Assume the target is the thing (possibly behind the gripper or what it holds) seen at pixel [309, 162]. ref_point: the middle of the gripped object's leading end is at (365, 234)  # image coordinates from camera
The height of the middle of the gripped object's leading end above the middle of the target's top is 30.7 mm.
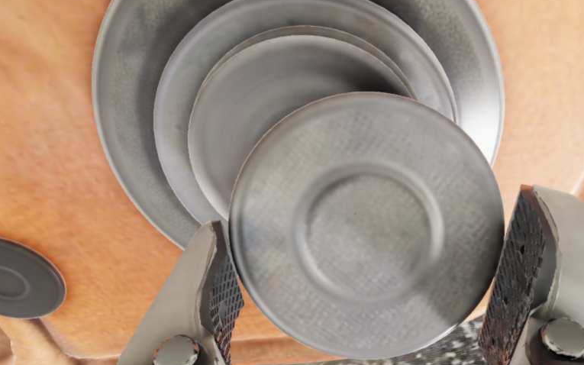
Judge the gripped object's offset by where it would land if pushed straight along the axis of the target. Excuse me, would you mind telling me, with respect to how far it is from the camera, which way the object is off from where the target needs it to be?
Too far from the camera

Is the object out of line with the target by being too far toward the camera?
No

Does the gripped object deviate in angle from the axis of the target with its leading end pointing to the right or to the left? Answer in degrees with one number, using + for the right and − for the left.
4.2

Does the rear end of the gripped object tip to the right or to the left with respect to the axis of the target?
left

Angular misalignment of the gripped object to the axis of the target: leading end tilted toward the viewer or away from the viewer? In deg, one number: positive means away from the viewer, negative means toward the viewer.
21.9

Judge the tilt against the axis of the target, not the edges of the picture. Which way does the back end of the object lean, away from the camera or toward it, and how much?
Toward the camera, 21.9 degrees.
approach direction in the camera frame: [-0.04, -0.61, 0.79]
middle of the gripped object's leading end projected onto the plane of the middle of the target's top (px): (359, 177)
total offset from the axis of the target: 17.2 mm
